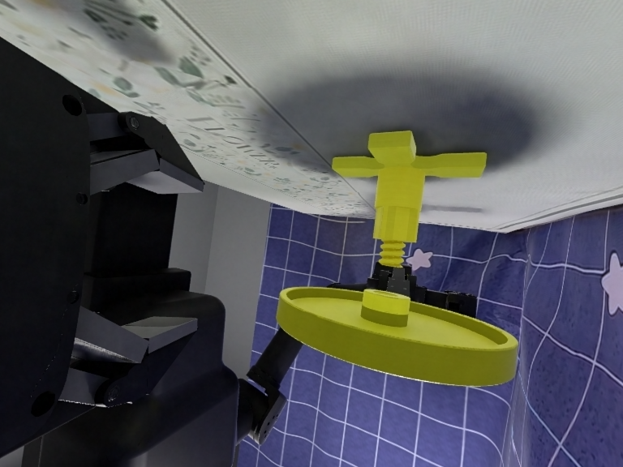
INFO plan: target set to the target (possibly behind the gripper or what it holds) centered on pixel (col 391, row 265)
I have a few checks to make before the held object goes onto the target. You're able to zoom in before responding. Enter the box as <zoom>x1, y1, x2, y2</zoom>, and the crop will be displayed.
<zoom>320, 230, 440, 350</zoom>
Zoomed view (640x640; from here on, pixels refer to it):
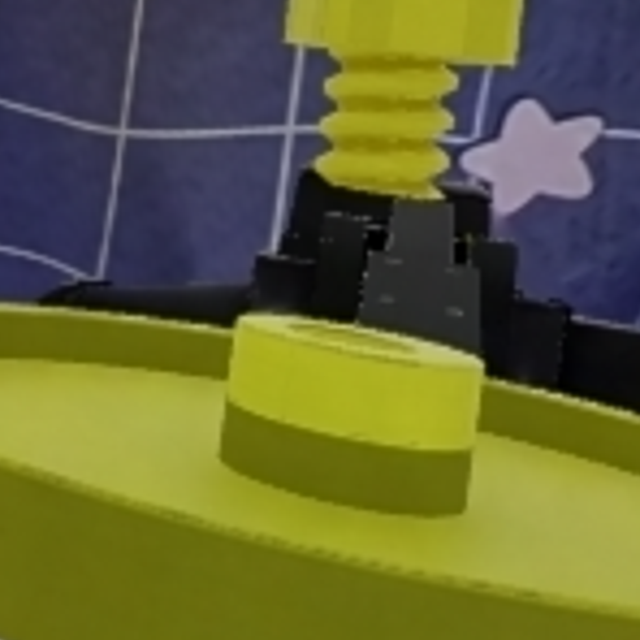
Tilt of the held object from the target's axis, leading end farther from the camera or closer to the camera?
Farther
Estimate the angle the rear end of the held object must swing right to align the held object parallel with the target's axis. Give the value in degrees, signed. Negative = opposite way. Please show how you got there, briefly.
Leading end at (357, 338)
30 mm back along its center line: (334, 514)
If it were straight, that would be at (337, 512)
The difference has a component of 2.2 px left
At about 6.13 px/mm, that's 2.2 / 6.13 = 0.4 mm
Its rear end leans asin(0.4 / 30) = 1° that way, so its leading end points right
Answer: 1
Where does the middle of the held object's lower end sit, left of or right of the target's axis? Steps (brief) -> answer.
Leading end at (357, 338), target at (383, 189)
Gap along the axis ≈ 25.9 mm
Pushed straight on, it lands at (375, 188)
Its miss has a component of 7.6 px left
Scale that way ≈ 6.04 px/mm
Offset = 7.6 / 6.04 = 1.3 mm
Answer: Left
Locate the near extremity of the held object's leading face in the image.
(355, 351)
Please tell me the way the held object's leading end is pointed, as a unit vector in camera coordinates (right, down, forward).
[0.15, -0.99, 0.07]
